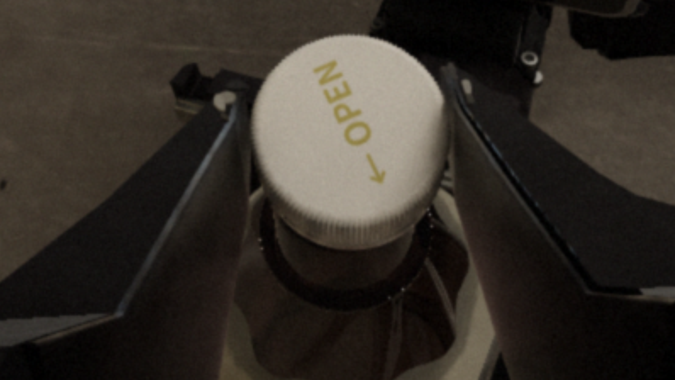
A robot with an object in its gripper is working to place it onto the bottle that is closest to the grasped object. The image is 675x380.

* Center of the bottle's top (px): (342, 182)
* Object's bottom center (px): (350, 154)
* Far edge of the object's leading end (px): (345, 70)
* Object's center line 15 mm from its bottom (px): (349, 122)
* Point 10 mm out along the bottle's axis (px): (340, 149)
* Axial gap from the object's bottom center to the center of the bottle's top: 5 mm
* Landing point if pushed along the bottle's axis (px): (351, 172)
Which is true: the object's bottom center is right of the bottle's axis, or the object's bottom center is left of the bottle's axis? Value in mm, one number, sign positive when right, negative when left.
2
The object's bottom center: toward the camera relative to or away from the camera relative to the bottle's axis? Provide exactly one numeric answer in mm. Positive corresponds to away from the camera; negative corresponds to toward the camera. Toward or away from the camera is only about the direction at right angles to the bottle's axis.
2
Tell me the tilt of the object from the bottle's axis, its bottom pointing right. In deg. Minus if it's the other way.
0
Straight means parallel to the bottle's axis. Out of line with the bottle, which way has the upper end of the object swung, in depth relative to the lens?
Toward the lens
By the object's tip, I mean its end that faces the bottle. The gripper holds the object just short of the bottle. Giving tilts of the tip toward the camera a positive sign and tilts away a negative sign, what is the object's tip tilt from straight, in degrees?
-14°
